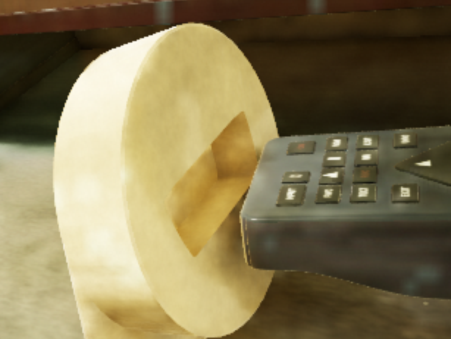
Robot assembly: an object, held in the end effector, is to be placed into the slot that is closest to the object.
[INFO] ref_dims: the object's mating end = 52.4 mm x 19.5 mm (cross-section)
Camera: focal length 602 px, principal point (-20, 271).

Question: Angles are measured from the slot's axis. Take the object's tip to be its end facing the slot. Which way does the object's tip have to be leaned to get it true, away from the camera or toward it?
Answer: Away

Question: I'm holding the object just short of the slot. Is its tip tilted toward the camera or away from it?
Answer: Toward the camera.

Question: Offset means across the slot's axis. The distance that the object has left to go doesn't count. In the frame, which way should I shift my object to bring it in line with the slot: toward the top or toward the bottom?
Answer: top

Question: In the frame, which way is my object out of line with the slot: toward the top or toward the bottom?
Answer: bottom

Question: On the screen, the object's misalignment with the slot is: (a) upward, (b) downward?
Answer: (b) downward

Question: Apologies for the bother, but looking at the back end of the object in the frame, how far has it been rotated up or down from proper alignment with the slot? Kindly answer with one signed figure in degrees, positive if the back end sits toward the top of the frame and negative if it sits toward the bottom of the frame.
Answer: -5°

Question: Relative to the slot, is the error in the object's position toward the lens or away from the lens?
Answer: Away from the lens
